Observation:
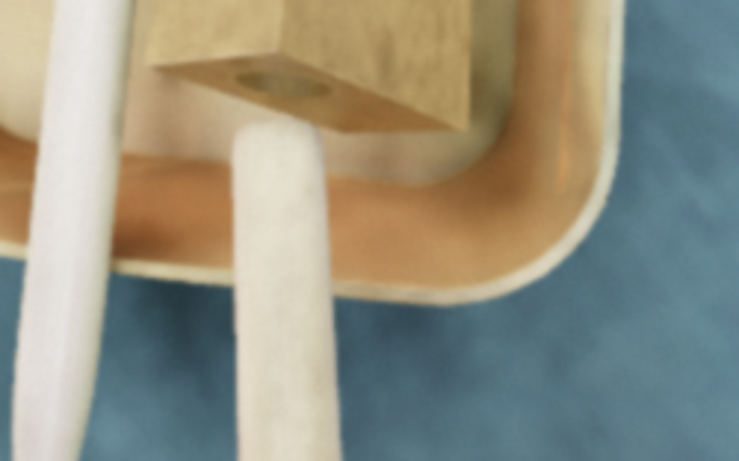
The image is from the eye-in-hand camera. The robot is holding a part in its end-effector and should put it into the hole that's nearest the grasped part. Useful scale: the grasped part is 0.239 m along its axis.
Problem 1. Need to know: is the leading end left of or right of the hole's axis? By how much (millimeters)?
1 mm left
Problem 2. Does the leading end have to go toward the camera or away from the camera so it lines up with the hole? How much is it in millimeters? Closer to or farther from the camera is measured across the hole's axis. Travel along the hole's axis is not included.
Unclear from this view: probably between 4 mm toward and 6 mm away. I'd look again from closer, or from another side.
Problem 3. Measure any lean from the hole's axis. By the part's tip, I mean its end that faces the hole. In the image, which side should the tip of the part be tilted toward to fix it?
Right
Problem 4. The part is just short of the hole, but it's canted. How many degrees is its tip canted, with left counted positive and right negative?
+9°
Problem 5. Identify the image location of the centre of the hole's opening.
(284, 85)
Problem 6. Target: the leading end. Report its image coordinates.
(276, 121)
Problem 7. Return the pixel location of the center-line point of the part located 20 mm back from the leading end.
(280, 246)
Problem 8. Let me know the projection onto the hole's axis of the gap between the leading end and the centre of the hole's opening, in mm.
6
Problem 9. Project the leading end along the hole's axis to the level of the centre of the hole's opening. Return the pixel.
(281, 85)
